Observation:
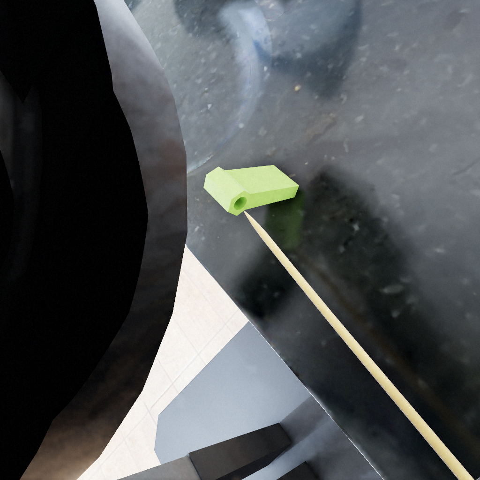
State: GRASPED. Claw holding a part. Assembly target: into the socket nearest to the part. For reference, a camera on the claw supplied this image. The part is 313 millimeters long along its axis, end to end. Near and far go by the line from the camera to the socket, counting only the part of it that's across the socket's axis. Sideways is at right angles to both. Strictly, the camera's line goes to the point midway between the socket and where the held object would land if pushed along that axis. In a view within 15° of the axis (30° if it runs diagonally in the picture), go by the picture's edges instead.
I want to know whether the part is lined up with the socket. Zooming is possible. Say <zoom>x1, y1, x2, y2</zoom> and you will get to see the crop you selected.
<zoom>170, 160, 270, 260</zoom>
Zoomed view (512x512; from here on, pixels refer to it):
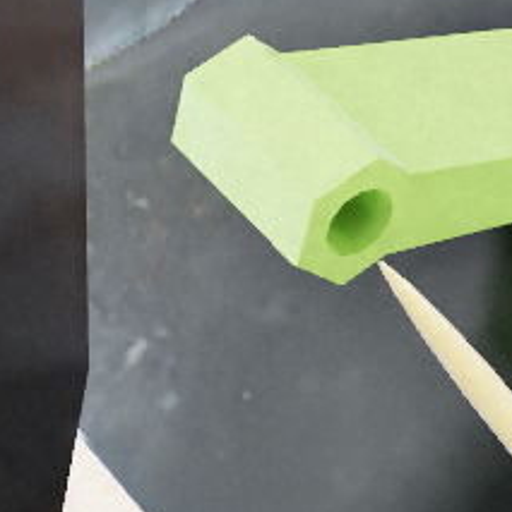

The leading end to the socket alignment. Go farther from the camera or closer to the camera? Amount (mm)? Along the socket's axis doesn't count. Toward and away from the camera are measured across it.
0 mm

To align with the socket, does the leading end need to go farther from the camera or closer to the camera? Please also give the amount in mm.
0 mm

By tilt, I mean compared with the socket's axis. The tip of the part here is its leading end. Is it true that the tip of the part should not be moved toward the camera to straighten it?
No

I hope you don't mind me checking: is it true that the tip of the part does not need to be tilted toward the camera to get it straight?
No

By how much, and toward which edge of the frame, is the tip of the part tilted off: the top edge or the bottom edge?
4° toward the top edge

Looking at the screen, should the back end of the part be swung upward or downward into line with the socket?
upward

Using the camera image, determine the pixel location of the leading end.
(380,263)

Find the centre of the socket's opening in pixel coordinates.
(359,222)

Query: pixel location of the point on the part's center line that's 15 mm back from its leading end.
(448,343)

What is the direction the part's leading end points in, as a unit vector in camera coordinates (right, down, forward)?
[-0.49, -0.64, 0.58]

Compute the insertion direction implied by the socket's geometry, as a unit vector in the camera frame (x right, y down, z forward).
[-0.58, -0.61, 0.54]

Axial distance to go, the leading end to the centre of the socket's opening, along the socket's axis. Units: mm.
6 mm

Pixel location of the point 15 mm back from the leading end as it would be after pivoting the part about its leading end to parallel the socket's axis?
(458,339)

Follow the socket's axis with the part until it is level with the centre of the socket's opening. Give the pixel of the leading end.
(348,231)

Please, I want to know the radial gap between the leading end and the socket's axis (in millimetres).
2
